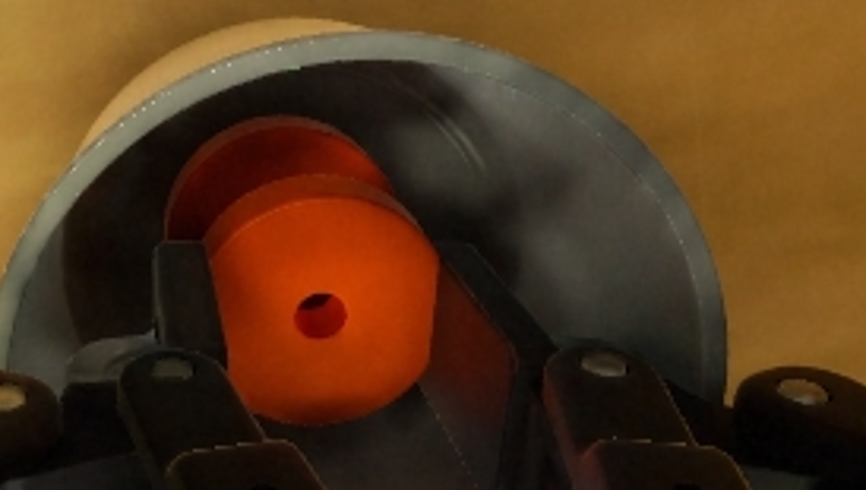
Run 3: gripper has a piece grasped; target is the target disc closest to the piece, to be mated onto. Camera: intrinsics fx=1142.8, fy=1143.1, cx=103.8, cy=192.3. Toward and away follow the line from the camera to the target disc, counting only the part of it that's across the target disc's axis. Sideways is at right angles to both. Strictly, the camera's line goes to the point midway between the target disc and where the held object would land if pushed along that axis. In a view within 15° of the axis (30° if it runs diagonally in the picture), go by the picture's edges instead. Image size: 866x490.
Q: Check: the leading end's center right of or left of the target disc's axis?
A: Right
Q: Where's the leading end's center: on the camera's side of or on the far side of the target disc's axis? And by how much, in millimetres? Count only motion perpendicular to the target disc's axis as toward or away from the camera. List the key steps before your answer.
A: Leading end at (309, 286), target disc at (284, 244)
Gap along the axis ≈ 5.5 mm
Pushed straight on, it lands at (303, 274)
Its miss has a component of 34.4 px away from the camera
Scale that way ≈ 6.06 px/mm
Offset = 34.4 / 6.06 = 5.7 mm
=> Far side, 5.7 mm
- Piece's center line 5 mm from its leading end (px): (314, 301)
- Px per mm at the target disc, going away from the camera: 6.1
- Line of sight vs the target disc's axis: 20°
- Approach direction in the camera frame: [0.02, -0.28, 0.96]
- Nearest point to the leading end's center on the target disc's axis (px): (289, 256)
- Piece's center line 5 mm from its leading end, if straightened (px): (314, 299)
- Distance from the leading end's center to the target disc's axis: 5.7 mm
